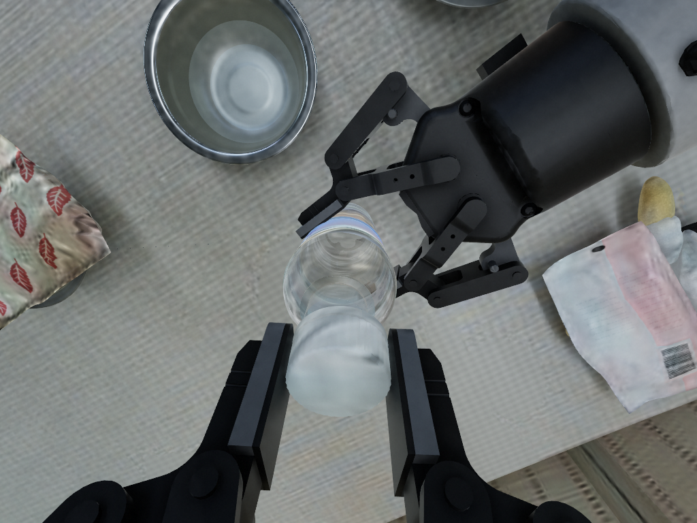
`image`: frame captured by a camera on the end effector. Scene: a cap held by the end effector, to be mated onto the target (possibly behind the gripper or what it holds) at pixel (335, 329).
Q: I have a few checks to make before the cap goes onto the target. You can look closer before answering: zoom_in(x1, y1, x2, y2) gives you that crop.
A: zoom_in(250, 250, 400, 400)
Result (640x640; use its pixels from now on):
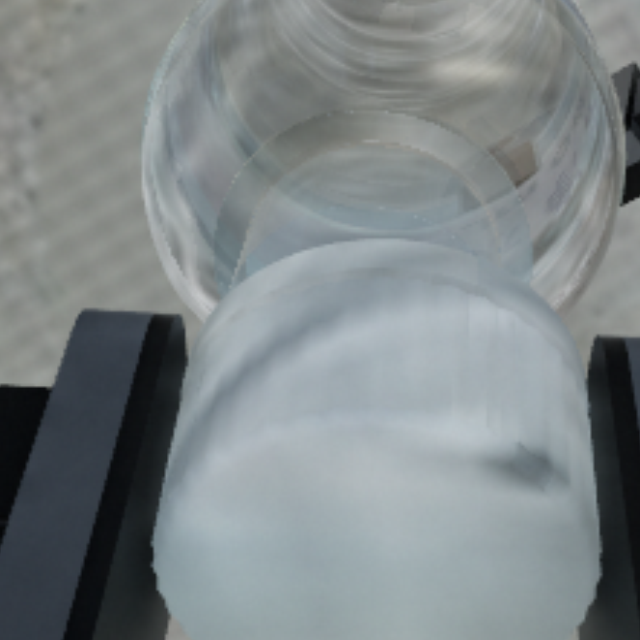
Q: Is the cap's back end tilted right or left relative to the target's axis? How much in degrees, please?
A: right, 2 degrees
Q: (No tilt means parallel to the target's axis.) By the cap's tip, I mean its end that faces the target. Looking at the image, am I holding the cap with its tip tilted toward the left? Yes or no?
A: Yes
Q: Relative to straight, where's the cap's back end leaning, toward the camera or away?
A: It's leaning away from the camera.
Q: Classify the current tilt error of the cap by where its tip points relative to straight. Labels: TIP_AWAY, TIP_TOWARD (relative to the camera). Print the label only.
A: TIP_TOWARD
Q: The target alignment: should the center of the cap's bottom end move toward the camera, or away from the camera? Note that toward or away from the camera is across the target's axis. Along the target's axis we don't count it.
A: away
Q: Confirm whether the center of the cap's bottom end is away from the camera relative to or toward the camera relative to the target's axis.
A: toward
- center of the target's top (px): [364, 338]
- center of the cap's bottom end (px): [386, 398]
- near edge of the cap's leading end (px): [405, 239]
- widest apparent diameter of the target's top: 288 px
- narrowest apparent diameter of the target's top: 260 px
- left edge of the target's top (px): [219, 325]
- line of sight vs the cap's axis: 46 degrees
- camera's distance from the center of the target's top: 12.1 cm
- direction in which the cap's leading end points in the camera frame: [0.01, -0.52, 0.86]
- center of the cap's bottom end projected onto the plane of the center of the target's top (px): [392, 310]
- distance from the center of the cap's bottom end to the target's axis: 0.37 cm
